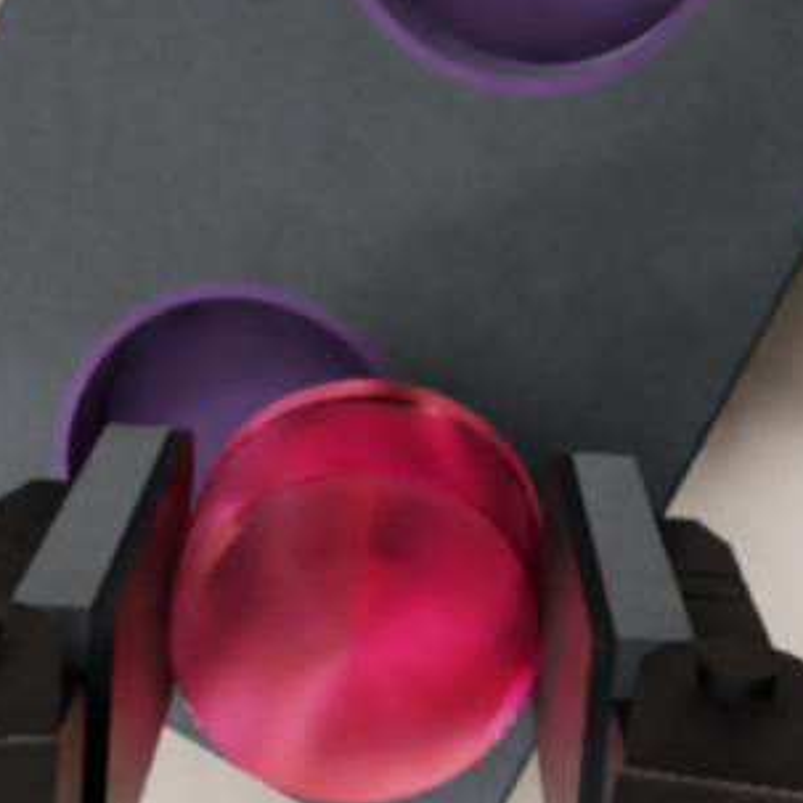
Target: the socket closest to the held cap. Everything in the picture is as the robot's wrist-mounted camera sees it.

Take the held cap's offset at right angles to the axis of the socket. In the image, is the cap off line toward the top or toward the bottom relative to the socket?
Toward the bottom
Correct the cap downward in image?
No
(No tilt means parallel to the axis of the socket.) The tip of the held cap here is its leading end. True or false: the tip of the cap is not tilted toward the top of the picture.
False
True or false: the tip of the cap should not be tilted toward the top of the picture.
True
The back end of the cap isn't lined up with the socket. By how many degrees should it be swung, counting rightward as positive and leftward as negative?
-11°
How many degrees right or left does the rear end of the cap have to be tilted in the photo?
11° left.
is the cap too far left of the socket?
no
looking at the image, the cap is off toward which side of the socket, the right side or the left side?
the right side
